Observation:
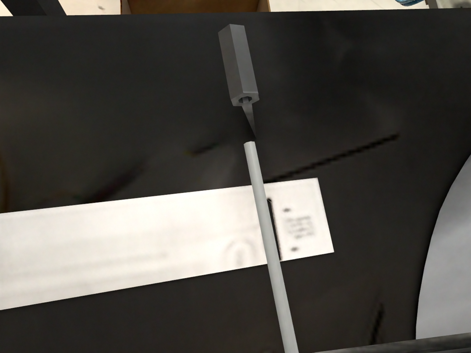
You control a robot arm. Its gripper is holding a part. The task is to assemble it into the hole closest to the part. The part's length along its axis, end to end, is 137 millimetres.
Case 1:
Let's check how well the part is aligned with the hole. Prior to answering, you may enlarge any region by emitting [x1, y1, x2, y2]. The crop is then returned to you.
[110, 50, 330, 270]
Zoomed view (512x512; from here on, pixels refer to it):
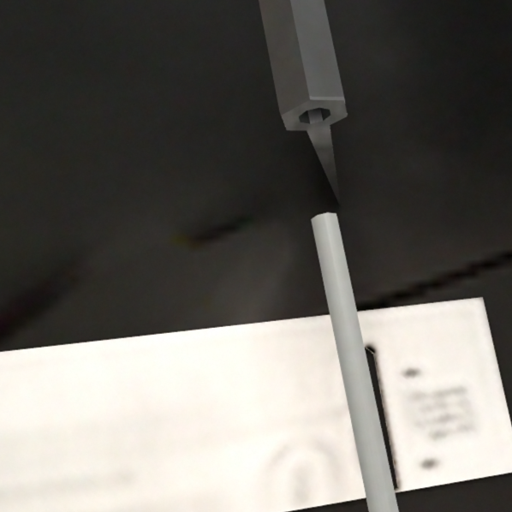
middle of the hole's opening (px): (314, 115)
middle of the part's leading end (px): (324, 218)
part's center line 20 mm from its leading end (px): (347, 333)
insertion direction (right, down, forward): [-0.18, -0.96, 0.20]
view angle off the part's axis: 69°
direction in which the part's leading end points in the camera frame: [-0.17, -0.95, 0.27]
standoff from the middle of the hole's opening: 22.8 mm
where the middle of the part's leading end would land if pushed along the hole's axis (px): (299, 94)

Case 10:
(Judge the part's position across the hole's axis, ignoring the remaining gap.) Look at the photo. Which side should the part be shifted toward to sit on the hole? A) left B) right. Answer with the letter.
B

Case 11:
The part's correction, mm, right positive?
1.9 mm

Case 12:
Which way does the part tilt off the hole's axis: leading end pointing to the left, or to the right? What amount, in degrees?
0°

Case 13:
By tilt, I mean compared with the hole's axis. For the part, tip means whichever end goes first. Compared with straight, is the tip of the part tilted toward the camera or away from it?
The tip is tilted 4° away from the camera.

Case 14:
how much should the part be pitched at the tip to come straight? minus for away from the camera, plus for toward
+4°

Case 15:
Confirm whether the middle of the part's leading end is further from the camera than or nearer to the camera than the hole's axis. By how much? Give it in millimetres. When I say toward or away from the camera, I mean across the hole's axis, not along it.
nearer, 9.5 mm
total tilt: 4°
